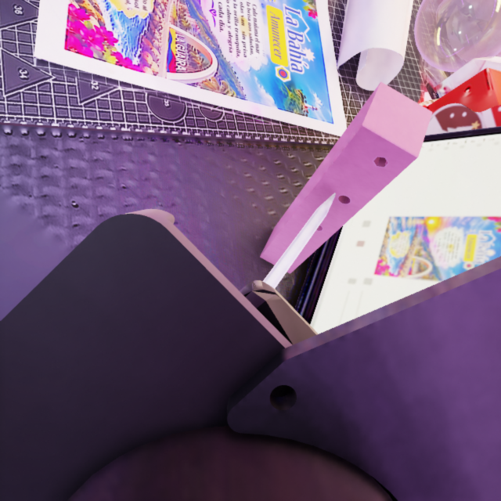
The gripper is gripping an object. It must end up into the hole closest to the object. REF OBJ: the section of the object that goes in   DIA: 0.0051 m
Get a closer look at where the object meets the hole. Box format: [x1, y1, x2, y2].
[280, 160, 380, 260]
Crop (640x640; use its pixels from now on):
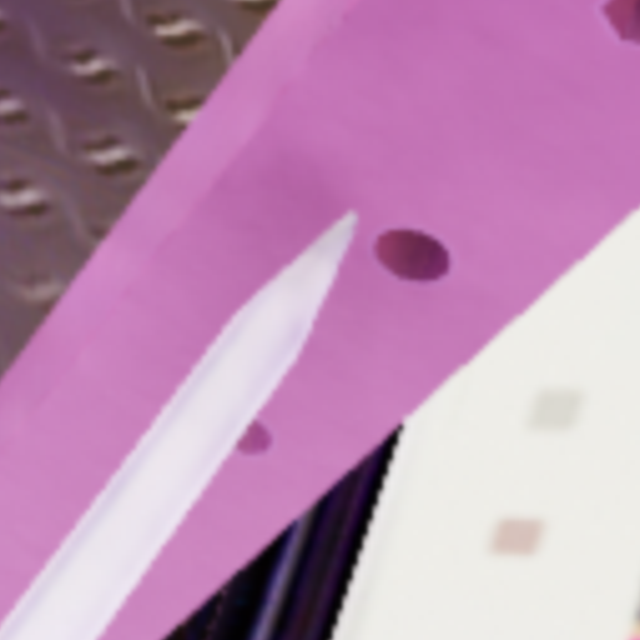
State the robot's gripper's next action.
Tilt the object's back end 8 degrees right and 11 degrees away from the camera, pivoting on its leading end. Move the object 6.2 mm right and 2.8 mm away from the camera. Then push it straight in.
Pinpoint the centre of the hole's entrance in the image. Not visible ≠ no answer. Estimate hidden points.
(412, 255)
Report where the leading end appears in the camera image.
(353, 217)
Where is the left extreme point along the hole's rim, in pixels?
(374, 241)
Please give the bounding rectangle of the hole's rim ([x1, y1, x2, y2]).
[374, 228, 450, 282]
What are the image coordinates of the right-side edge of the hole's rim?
(449, 269)
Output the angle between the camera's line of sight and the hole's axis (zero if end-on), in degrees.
51
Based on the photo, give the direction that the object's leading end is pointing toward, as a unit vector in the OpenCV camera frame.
[0.52, -0.62, 0.59]
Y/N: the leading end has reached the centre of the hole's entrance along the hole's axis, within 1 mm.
Yes
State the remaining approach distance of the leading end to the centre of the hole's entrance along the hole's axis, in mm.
0.6 mm
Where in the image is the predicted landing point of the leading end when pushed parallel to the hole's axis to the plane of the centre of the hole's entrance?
(355, 212)
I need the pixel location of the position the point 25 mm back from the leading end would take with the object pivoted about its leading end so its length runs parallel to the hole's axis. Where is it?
(262, 426)
